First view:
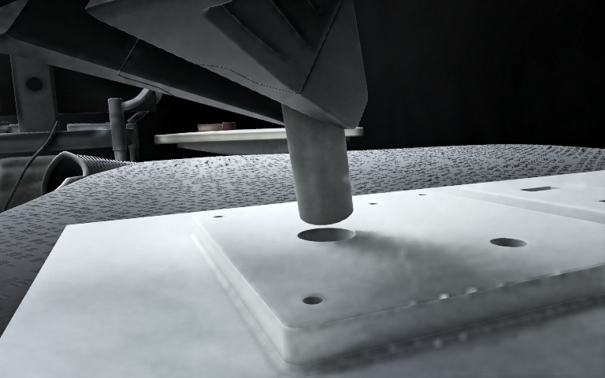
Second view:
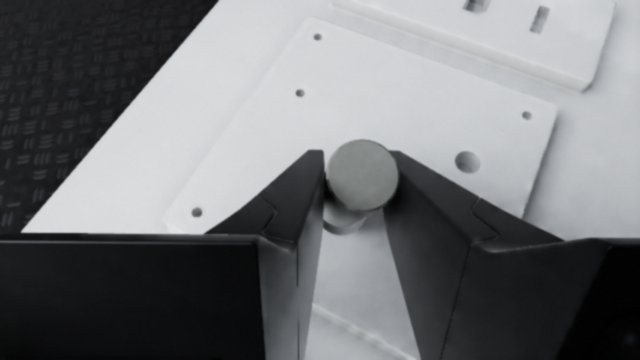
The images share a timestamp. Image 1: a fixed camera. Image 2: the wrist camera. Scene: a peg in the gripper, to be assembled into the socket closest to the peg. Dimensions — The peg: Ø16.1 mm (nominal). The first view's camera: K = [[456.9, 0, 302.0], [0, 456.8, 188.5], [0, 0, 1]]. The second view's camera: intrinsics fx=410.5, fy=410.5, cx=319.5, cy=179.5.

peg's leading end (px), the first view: (326,213)
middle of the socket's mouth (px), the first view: (326,234)
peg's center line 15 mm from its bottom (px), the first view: (320,166)
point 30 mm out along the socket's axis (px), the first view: (323,132)
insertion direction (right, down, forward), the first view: [0.04, 0.99, 0.14]
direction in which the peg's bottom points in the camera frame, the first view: [0.14, 0.91, 0.38]
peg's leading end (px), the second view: (341,203)
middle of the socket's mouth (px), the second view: (341,211)
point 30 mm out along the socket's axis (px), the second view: (342,173)
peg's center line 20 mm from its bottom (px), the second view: (347,194)
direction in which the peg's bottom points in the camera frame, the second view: [-0.05, 0.18, 0.98]
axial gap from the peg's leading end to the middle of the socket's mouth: 6.2 mm
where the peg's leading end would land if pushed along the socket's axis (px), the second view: (341,209)
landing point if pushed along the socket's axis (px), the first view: (327,233)
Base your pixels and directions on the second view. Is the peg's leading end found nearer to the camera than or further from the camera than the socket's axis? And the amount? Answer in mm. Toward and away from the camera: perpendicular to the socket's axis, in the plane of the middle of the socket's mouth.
0.5 mm further
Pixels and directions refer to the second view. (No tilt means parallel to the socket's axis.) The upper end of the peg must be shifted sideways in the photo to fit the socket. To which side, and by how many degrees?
Left, 5.3°
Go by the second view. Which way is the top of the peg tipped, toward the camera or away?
toward
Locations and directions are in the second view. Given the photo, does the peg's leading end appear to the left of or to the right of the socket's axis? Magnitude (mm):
0.2 mm left
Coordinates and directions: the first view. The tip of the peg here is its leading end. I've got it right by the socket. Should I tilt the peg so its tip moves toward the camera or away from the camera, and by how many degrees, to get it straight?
Tip toward the camera, 14.6°
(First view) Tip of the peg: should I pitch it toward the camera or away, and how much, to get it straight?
Toward, 14.6°
